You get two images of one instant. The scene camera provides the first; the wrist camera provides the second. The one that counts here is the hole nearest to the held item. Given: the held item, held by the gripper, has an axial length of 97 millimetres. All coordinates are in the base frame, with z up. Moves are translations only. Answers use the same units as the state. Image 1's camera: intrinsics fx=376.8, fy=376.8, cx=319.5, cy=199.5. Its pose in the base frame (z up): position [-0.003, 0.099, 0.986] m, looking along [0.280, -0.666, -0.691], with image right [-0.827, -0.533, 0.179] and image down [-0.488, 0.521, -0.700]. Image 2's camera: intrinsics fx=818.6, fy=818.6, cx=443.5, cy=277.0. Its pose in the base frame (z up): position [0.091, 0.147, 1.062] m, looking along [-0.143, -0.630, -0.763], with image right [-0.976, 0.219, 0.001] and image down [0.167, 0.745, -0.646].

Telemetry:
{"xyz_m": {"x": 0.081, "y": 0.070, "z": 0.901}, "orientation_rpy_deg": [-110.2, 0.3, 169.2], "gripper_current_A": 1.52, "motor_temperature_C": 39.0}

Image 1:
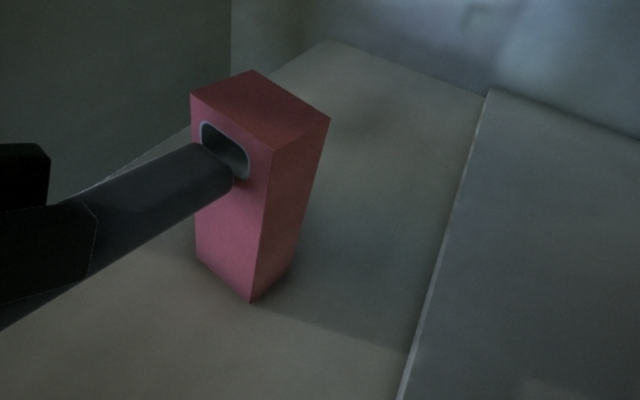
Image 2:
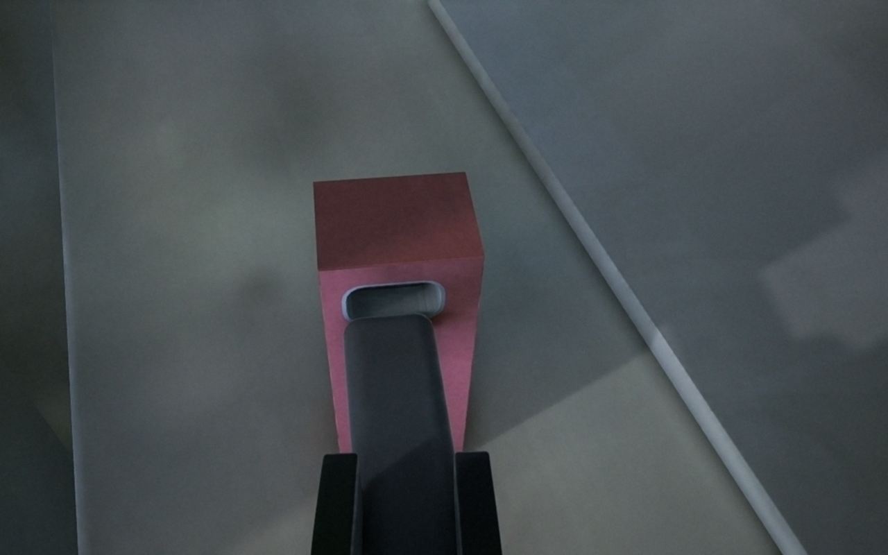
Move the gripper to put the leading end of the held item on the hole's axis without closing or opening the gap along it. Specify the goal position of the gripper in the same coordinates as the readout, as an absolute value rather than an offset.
{"x": 0.079, "y": 0.070, "z": 0.908}

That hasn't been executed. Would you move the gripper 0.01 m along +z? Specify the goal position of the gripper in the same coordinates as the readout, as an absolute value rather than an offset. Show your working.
Now at {"x": 0.081, "y": 0.070, "z": 0.901}
Move by {"x": 0.000, "y": 0.000, "z": 0.010}
x: 0.081 + 0.000 = 0.081
y: 0.070 + 0.000 = 0.070
z: 0.901 + 0.010 = 0.911
Answer: {"x": 0.081, "y": 0.070, "z": 0.911}
